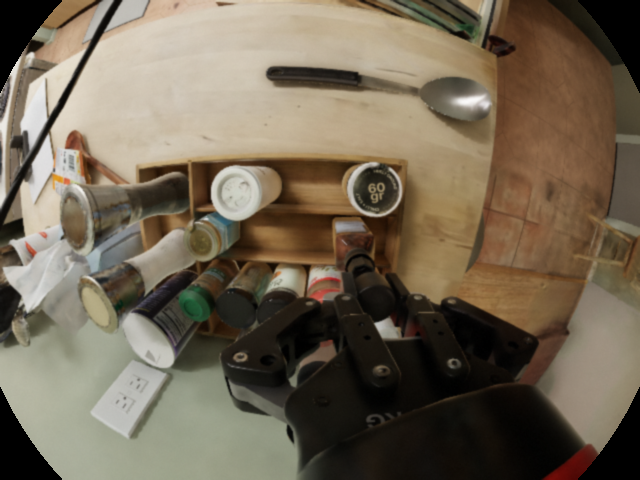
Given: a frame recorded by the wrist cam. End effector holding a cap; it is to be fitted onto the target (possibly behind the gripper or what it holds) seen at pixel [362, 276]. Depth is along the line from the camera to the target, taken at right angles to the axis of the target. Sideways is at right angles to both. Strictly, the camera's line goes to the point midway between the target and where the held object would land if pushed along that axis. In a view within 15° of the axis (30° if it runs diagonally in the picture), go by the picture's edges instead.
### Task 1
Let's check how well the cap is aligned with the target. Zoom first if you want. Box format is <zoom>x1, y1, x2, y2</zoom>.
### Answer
<zoom>310, 240, 410, 340</zoom>
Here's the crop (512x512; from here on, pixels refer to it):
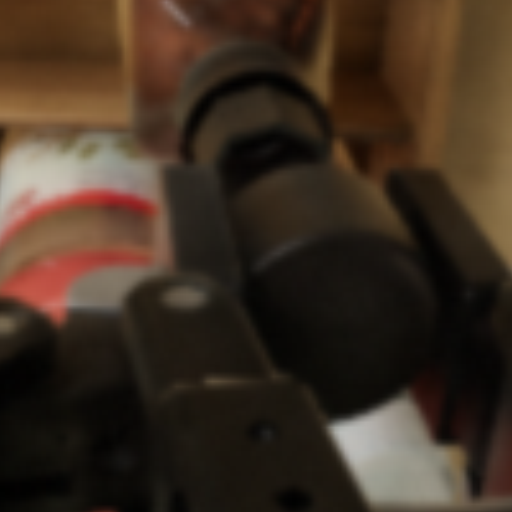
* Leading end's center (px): (305, 254)
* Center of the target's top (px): (269, 186)
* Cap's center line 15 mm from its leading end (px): (326, 312)
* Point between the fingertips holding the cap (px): (292, 233)
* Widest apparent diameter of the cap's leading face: 199 px
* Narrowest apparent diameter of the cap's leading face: 172 px
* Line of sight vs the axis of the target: 26°
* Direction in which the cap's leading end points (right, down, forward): [0.02, -0.27, 0.96]
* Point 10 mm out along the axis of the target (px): (279, 215)
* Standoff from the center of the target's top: 3.00 cm
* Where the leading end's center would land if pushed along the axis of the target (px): (272, 162)
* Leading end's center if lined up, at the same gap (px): (301, 282)
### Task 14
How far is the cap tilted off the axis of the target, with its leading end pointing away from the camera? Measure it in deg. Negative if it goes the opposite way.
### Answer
0
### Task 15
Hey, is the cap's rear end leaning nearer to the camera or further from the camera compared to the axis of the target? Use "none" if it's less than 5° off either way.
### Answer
none
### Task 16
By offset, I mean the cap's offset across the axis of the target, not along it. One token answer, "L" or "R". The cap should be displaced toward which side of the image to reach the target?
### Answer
L
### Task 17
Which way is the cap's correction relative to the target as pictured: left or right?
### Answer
Left
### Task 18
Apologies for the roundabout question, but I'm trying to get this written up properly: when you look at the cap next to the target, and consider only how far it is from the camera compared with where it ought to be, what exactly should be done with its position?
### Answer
Move it farther from the camera
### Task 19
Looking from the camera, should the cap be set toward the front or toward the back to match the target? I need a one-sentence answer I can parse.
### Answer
It should be set toward the back.
